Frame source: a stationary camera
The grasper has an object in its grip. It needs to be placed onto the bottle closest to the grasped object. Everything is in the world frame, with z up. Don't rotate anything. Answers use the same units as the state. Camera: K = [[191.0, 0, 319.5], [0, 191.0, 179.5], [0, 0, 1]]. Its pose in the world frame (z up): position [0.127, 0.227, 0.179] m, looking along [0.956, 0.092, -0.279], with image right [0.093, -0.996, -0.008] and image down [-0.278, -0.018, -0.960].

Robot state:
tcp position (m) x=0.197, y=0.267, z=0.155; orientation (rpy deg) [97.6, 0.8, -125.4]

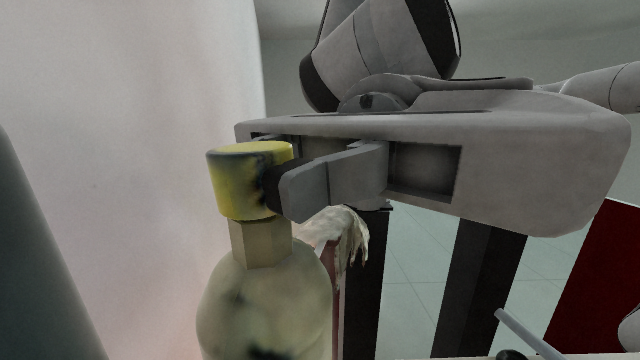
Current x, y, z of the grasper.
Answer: x=0.197, y=0.267, z=0.155
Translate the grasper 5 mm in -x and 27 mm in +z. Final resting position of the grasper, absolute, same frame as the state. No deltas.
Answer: x=0.192, y=0.267, z=0.182
